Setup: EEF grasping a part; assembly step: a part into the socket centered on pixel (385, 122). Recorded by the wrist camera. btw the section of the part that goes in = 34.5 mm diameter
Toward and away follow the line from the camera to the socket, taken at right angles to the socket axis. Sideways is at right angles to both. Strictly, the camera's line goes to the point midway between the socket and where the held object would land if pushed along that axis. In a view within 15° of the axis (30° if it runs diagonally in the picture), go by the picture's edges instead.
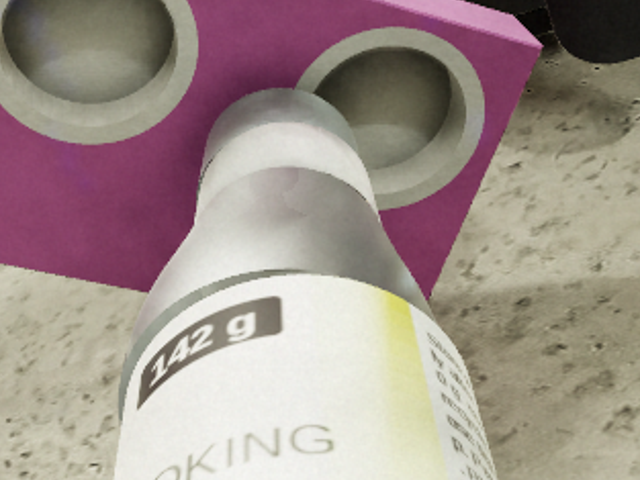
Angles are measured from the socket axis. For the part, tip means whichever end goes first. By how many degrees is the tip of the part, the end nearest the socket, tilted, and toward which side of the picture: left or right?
6° to the right
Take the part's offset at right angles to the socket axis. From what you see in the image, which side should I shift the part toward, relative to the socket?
The right
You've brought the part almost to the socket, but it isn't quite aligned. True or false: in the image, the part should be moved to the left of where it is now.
False
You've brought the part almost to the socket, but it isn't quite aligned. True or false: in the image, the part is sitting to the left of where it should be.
True
